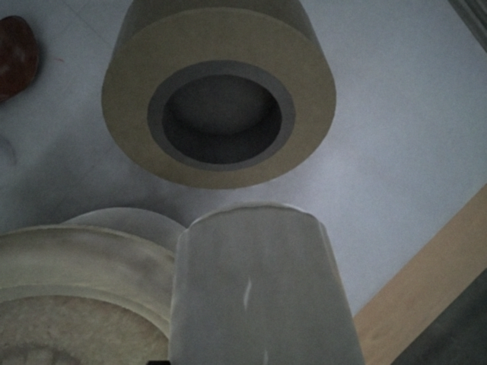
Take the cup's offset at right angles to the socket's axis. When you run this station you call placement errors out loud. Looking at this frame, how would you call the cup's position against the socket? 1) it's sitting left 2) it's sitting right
2
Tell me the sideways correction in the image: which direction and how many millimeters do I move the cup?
Left, 10 mm
